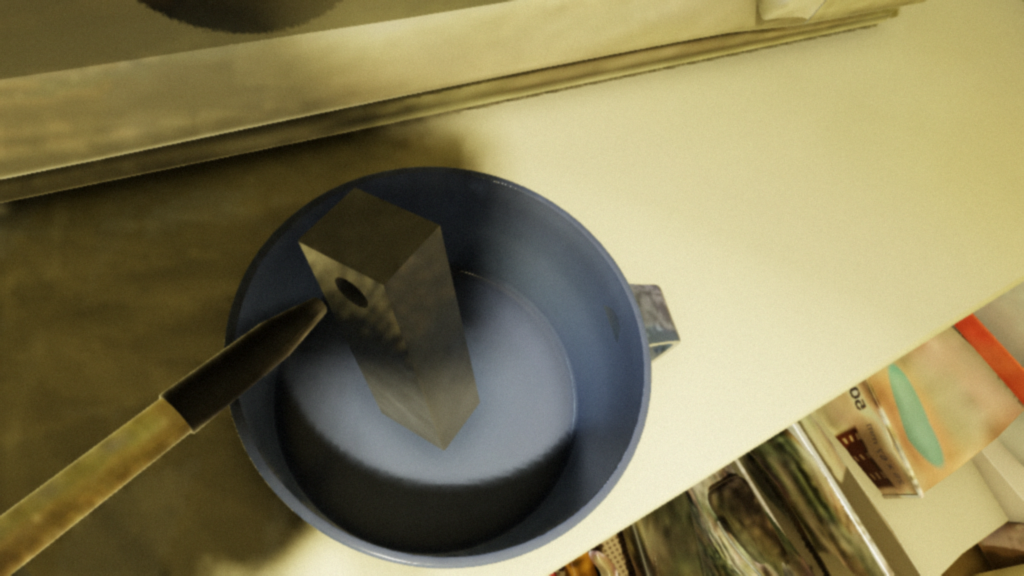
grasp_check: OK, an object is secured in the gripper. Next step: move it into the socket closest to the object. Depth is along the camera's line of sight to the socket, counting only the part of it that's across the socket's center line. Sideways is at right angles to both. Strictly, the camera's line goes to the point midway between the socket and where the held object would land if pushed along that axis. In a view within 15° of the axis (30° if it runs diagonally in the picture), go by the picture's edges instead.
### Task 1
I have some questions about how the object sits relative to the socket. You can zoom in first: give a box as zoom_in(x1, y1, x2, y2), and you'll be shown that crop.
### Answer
zoom_in(190, 250, 430, 490)
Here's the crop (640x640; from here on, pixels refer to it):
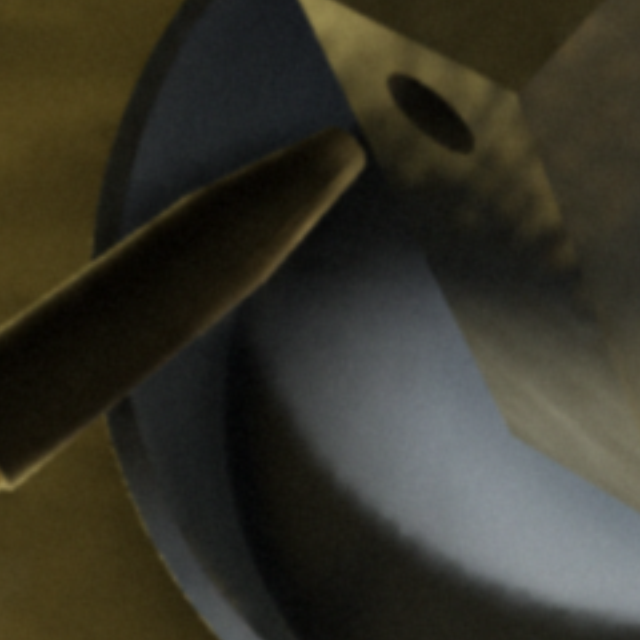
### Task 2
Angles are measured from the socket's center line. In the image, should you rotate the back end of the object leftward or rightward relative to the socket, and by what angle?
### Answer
Rightward, 7°
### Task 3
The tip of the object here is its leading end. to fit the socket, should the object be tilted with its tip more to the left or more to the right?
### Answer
left
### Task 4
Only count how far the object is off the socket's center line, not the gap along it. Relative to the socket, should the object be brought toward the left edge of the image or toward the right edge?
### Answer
It should be brought toward the right edge.
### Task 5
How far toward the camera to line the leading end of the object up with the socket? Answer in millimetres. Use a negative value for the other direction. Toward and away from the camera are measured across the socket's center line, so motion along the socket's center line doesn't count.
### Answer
-2
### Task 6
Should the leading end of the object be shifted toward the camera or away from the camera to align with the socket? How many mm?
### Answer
Away, 2 mm
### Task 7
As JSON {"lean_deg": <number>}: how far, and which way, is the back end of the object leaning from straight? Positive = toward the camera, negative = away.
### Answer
{"lean_deg": 5}
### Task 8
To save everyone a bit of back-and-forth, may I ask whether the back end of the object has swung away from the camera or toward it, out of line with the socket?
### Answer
Toward
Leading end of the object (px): (348, 145)
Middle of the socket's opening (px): (430, 114)
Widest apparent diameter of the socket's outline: 114 px
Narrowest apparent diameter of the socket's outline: 39 px
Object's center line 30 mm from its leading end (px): (14, 401)
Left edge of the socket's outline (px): (388, 75)
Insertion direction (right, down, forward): [0.54, -0.68, 0.49]
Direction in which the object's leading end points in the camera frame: [0.59, -0.56, 0.58]
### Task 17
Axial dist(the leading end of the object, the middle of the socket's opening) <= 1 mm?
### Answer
No
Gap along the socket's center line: 7 mm
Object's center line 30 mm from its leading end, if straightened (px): (52, 445)
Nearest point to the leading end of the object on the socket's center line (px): (370, 176)
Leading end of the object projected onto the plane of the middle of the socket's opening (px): (410, 82)
